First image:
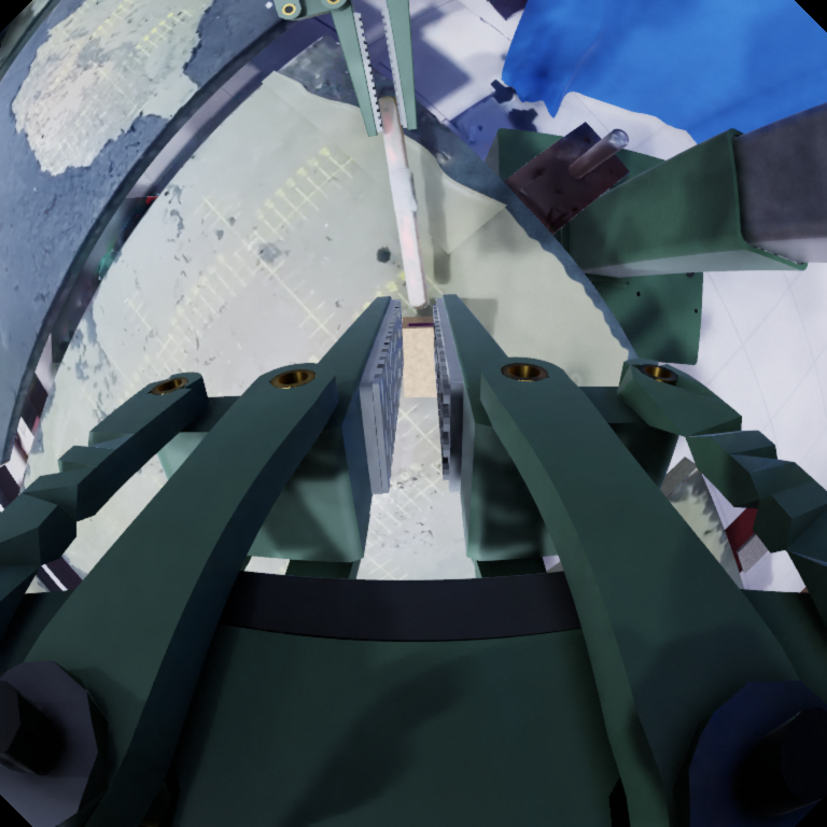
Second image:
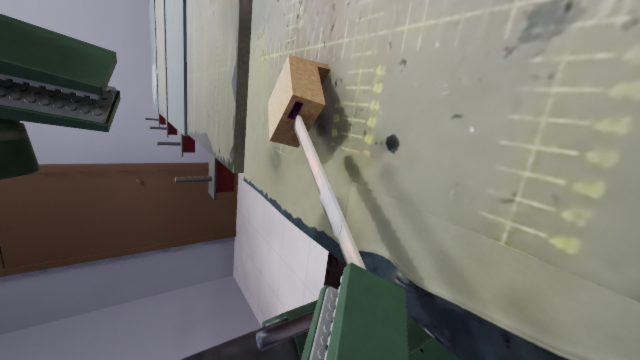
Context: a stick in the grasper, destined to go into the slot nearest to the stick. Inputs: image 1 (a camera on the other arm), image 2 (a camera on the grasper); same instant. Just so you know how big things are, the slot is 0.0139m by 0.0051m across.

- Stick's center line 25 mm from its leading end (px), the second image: [307, 148]
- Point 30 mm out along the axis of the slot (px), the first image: [419, 272]
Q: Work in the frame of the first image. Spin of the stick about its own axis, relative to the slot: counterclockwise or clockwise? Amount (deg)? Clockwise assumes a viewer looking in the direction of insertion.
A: 12° counterclockwise
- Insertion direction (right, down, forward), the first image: [0.04, 0.86, 0.52]
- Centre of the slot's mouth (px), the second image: [295, 110]
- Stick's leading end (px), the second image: [296, 120]
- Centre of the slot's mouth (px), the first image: [421, 324]
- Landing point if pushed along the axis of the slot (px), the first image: [420, 324]
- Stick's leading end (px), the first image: [420, 309]
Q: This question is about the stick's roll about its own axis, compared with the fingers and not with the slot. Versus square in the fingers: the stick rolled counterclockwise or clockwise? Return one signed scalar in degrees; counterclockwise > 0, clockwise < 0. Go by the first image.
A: +11
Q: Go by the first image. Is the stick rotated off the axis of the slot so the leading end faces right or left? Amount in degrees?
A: 6° right
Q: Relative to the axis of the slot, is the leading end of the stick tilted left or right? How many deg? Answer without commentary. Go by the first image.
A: 6° right
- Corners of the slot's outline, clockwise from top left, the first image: [408, 323], [433, 322], [433, 325], [408, 326]
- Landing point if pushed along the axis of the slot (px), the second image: [295, 110]
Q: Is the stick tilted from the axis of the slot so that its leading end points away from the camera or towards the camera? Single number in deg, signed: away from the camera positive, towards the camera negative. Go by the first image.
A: -9
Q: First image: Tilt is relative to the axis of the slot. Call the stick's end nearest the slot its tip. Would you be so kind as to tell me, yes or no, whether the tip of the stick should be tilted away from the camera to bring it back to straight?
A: Yes
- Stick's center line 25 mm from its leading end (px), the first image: [413, 264]
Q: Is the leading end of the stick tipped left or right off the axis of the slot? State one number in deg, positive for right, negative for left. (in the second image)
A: -11
